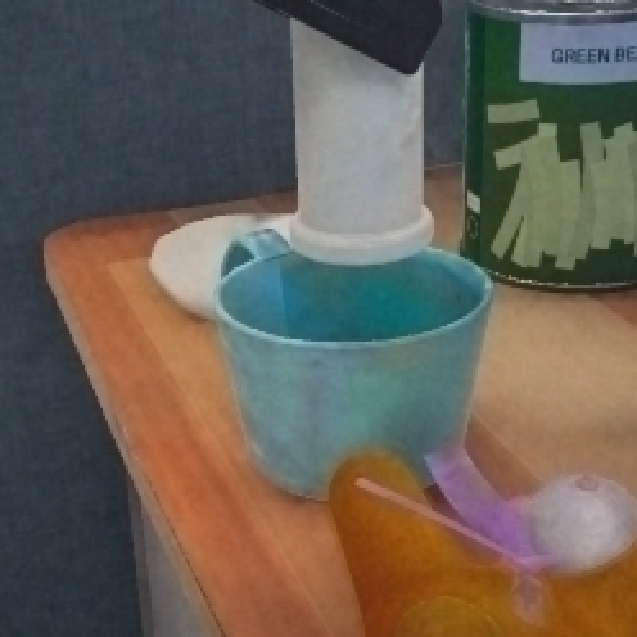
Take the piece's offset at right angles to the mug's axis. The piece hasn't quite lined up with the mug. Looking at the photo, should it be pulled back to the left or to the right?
It should be pulled back to the left.

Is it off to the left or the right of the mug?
right
